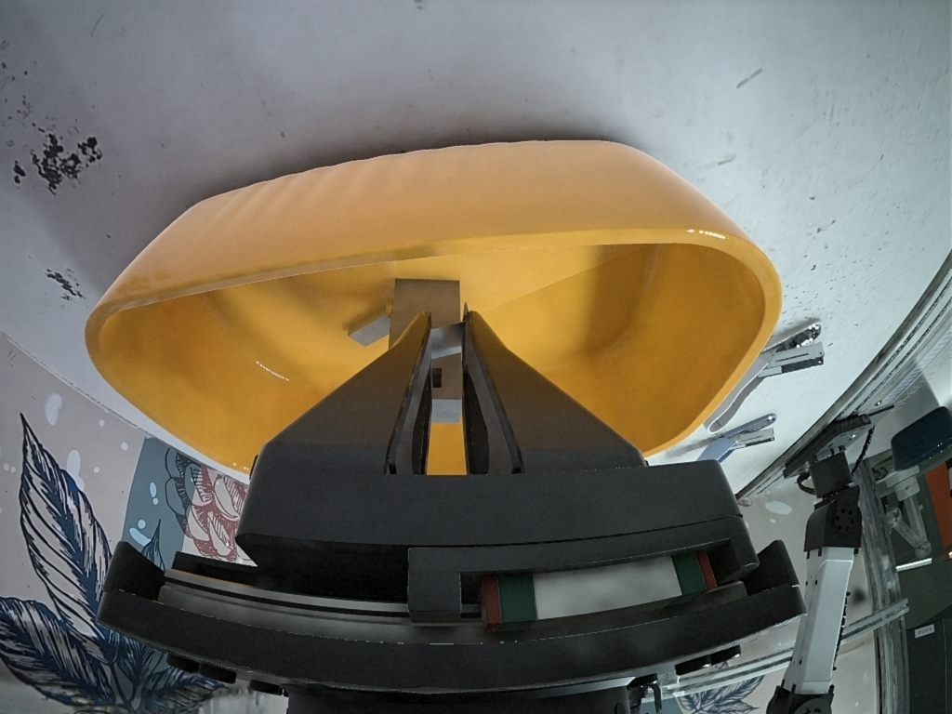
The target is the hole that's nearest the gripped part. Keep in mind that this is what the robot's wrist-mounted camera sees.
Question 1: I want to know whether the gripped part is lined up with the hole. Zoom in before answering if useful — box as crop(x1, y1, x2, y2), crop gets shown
crop(360, 270, 530, 440)
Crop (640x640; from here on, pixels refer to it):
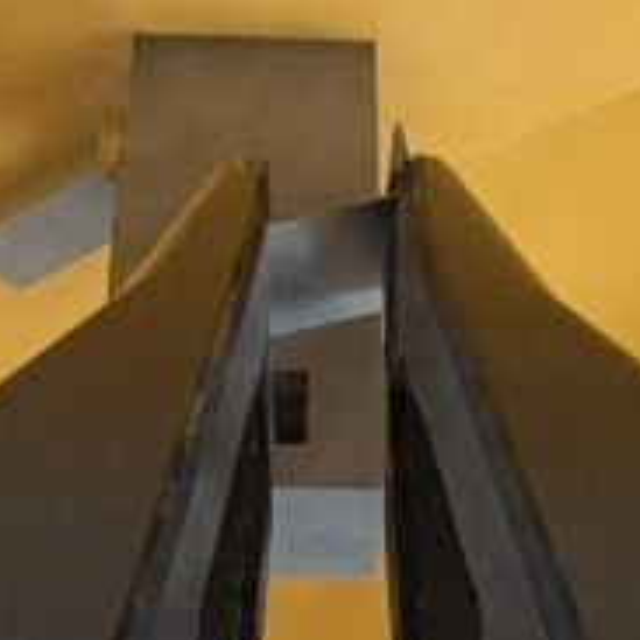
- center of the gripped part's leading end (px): (323,291)
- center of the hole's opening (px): (231,405)
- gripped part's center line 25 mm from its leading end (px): (329,180)
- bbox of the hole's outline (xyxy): [152, 366, 309, 444]
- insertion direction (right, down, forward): [-0.12, 0.55, 0.82]
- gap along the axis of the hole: 14 mm
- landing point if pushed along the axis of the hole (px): (315,373)
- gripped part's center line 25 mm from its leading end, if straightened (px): (341,109)
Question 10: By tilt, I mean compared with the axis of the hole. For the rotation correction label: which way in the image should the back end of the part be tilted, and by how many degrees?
Right, 2°
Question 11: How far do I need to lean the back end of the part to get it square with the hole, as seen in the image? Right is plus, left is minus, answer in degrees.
2°
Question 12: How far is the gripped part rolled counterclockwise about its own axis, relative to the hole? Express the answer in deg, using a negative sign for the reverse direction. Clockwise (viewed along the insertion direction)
15
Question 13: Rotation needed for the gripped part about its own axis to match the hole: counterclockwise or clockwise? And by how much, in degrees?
clockwise, 15 degrees
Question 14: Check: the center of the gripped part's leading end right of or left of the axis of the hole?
right
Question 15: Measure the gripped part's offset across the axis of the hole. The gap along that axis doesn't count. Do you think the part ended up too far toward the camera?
No
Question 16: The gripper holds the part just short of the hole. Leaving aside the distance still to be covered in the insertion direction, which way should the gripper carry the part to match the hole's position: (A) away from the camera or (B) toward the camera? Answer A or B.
B
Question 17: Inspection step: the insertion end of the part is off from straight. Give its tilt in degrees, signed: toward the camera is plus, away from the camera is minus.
-15°
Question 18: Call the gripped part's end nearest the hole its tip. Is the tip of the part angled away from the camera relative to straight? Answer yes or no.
yes
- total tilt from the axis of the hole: 15 degrees
